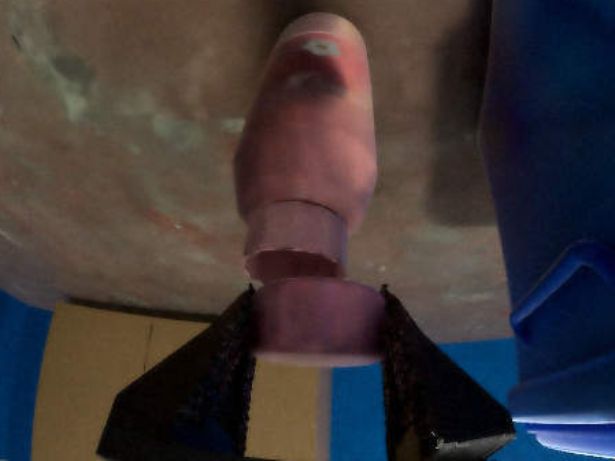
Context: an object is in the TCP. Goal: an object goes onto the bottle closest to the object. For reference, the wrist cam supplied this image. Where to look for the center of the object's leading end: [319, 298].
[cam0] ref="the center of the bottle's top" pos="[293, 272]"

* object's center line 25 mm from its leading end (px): [317, 359]
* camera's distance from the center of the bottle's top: 14.6 cm
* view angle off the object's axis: 73°

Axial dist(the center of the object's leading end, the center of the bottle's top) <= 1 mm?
no
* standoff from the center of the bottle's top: 14 mm
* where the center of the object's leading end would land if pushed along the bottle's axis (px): [321, 267]
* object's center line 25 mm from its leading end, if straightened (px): [316, 359]

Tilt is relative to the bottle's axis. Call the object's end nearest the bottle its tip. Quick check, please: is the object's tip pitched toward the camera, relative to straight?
Yes

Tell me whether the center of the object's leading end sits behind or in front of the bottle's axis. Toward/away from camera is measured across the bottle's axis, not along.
in front

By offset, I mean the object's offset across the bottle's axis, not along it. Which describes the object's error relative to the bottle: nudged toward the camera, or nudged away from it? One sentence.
It's nudged toward the camera.
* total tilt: 2°
